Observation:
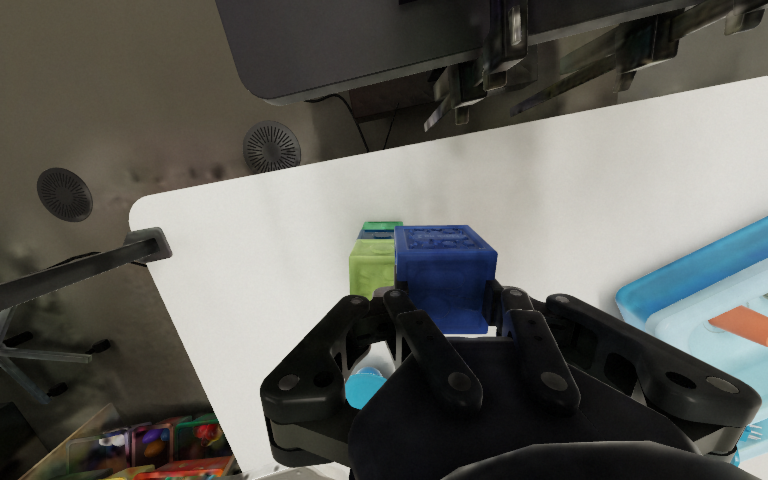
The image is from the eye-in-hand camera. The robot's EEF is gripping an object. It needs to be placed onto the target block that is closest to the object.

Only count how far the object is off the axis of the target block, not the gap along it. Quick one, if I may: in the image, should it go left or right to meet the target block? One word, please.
left
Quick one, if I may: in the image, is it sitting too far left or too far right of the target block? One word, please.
right
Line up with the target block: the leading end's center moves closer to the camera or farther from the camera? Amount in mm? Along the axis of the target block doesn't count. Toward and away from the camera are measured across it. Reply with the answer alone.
23 mm farther
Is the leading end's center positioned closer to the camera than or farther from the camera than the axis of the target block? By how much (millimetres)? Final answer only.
23 mm closer
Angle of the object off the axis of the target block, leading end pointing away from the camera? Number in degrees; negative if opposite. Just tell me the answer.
-4
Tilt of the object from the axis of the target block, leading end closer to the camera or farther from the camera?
closer
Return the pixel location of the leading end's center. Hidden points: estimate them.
(430, 258)
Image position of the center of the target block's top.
(381, 287)
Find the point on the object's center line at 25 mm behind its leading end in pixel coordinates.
(435, 273)
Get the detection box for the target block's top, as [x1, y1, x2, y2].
[347, 256, 415, 315]
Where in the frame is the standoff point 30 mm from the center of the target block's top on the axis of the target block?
(380, 305)
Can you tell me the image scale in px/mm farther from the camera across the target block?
1.1
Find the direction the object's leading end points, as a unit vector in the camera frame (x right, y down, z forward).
[0.02, -0.33, 0.94]
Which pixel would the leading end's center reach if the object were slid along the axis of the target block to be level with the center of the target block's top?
(427, 253)
